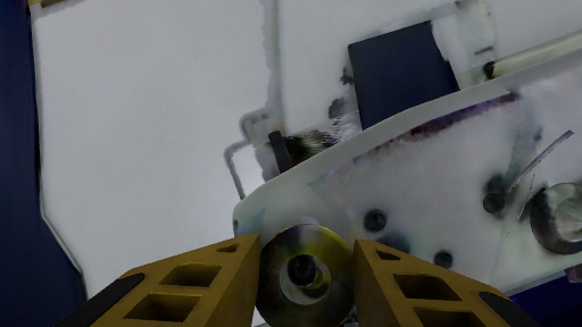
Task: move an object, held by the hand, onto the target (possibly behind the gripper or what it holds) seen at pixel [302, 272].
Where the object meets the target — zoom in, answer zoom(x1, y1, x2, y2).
zoom(230, 157, 400, 327)
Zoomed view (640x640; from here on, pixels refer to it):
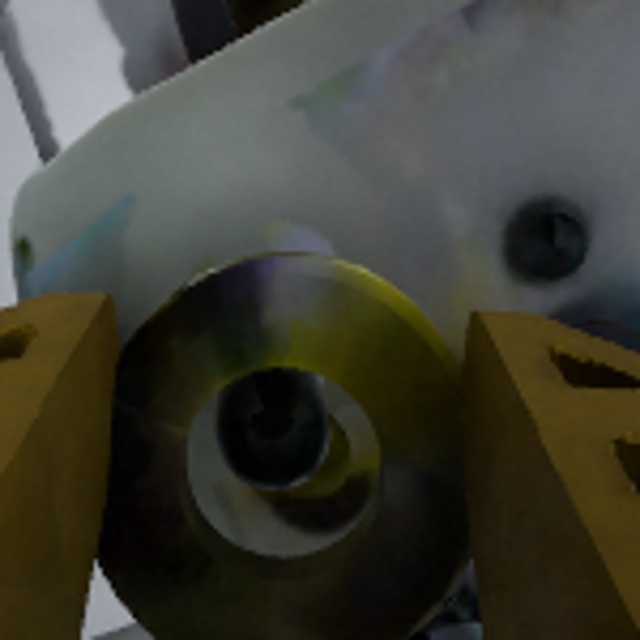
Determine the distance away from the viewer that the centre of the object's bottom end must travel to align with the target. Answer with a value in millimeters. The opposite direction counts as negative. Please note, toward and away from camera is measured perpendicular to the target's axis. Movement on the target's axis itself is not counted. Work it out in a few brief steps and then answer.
Leading end at [278, 451], target at [274, 435]
Gap along the axis ≈ 4.2 mm
Pushed straight on, it lands at [276, 433]
Its miss has a component of 2.2 px toward the viewer
Scale that way ≈ 10.38 px/mm
Offset = 2.2 / 10.38 = 0.2 mm
So: +0.2
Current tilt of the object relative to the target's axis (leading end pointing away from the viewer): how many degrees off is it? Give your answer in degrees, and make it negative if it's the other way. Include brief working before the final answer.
If it were straight, the object would be seen about 23° from end-on
It's seen about 18° from end-on
Its back end leans 23 - 18 = 5° toward the viewer, so its leading end points away from the viewer
So: +5
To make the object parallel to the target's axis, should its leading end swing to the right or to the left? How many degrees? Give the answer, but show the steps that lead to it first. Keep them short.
Leading end at [278, 451]
10 mm back along its center line: [275, 492]
If it were straight, that would be at [285, 502]
The difference has a component of 8.7 px to the left
At about 12.15 px/mm, that's 8.7 / 12.15 = 0.7 mm
Its back end leans asin(0.7 / 10) = 4° that way, so its leading end points to the right
So: 4 deg left
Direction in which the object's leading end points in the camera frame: [0.07, 0.07, 1.00]
